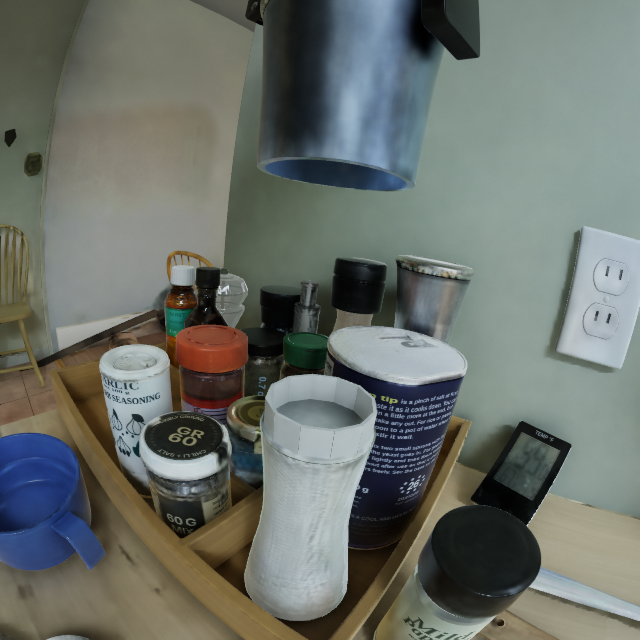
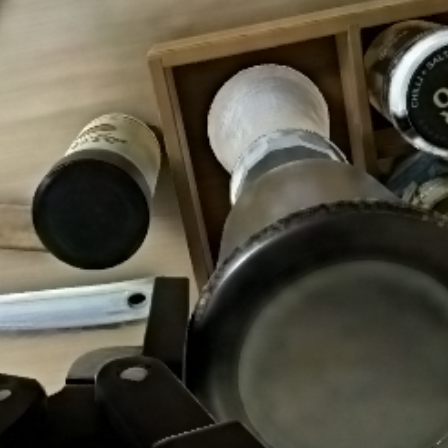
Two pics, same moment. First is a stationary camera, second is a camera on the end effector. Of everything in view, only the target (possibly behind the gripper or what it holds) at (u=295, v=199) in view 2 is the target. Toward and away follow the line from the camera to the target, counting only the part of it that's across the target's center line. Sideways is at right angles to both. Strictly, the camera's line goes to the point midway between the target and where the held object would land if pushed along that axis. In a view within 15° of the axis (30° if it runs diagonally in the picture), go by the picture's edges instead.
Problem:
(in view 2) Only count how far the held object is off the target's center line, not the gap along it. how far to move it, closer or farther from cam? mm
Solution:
farther, 11.9 mm
